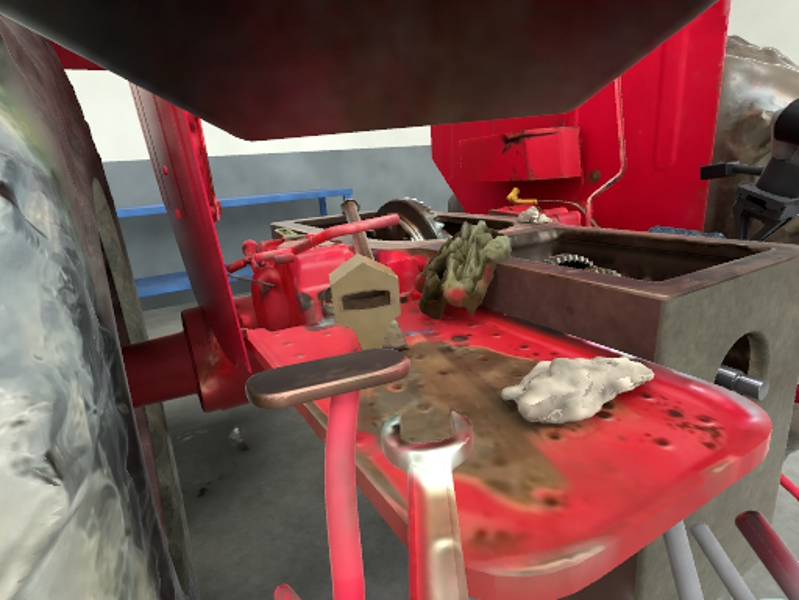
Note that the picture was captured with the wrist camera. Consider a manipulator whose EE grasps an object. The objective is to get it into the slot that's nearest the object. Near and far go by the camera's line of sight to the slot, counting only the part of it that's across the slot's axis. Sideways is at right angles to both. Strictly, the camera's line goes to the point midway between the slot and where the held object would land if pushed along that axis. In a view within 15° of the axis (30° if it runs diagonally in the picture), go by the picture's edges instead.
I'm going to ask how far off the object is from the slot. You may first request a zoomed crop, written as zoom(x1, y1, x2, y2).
zoom(200, 180, 610, 590)
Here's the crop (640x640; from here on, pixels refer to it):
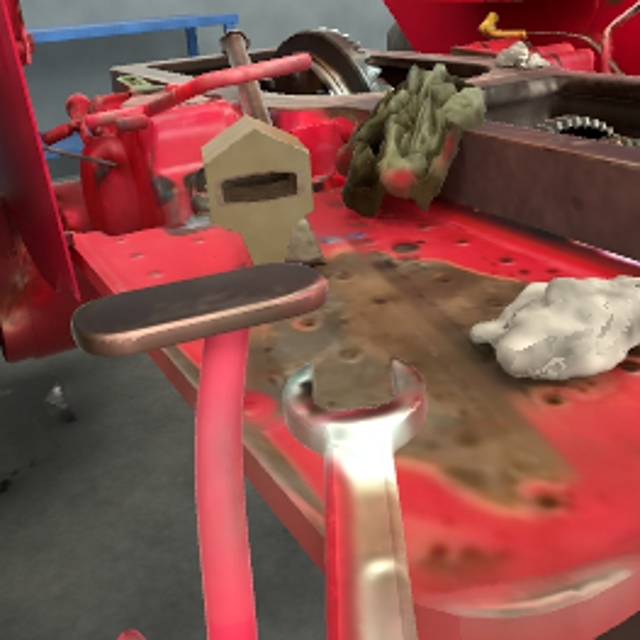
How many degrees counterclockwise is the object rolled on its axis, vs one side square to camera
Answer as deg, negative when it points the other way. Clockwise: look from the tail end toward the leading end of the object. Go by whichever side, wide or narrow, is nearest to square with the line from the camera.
1
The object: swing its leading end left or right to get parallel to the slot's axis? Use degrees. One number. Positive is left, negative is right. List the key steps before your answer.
Leading end at (352,369)
50 mm back along its center line: (361,506)
If it were straight, that would be at (411,495)
The difference has a component of 49.4 px left
At about 5.09 px/mm, that's 49.4 / 5.09 = 9.7 mm
Its tail end leans asin(9.7 / 50) = 11° that way, so its leading end points right
Final answer: 11
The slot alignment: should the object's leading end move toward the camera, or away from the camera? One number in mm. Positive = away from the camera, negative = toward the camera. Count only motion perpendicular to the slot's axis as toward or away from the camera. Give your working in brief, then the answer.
Leading end at (352,369), slot at (260,187)
Gap along the axis ≈ 203.0 mm
Pushed straight in, it lands at (263,179)
Its miss has a component of 5.8 px toward the camera
Scale that way ≈ 1.8 px/mm
Offset = 5.8 / 1.8 = 3.2 mm
Final answer: 3.2
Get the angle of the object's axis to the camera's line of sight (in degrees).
32
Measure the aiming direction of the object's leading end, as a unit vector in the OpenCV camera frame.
[0.02, -0.30, 0.95]
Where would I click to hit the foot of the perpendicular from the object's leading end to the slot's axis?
(344,384)
